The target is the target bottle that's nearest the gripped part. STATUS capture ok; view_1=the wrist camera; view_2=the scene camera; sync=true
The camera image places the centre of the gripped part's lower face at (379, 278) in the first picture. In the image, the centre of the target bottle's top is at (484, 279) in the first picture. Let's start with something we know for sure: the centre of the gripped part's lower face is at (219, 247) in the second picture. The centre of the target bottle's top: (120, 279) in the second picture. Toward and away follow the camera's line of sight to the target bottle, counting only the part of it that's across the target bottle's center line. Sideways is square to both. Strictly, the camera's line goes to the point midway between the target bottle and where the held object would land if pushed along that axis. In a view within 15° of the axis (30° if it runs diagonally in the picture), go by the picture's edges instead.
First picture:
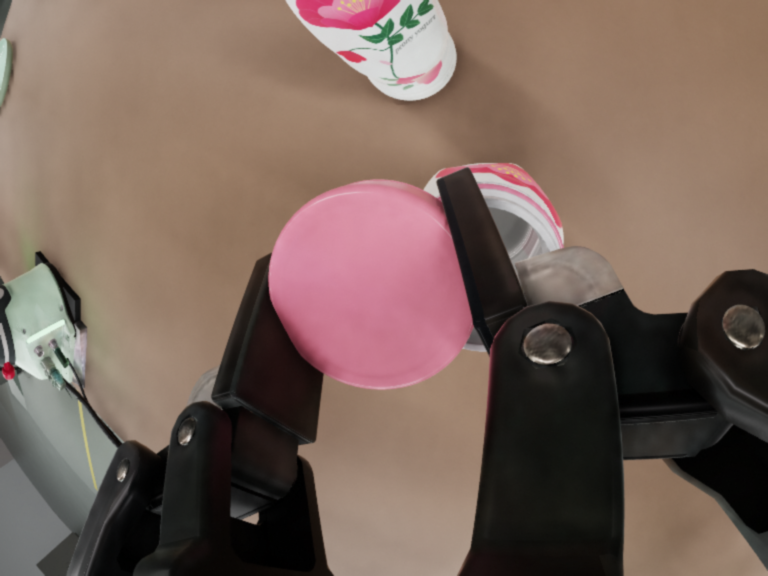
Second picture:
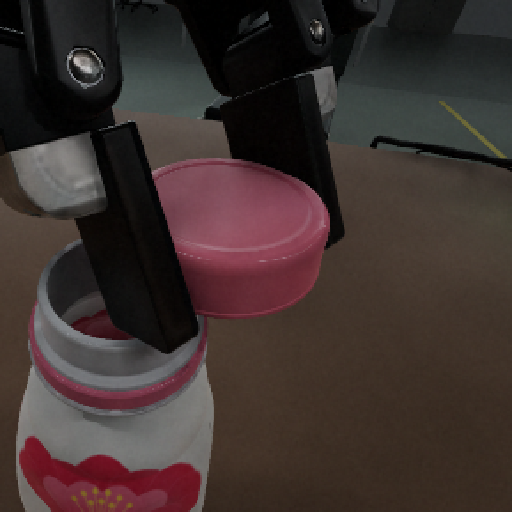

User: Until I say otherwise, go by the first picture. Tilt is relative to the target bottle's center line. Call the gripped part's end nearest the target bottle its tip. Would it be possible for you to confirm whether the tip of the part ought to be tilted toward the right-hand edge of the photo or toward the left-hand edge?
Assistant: It ought to be tilted toward the right-hand edge.
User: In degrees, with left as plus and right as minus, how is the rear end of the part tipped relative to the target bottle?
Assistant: -5°
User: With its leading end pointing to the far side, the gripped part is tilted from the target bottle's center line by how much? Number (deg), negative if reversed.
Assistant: -1
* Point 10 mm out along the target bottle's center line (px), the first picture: (483, 293)
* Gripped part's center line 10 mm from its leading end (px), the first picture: (368, 294)
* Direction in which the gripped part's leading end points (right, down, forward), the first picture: [0.20, -0.32, 0.93]
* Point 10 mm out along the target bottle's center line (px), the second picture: (121, 243)
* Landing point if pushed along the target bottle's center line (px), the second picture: (214, 269)
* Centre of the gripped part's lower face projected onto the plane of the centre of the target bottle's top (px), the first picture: (387, 271)
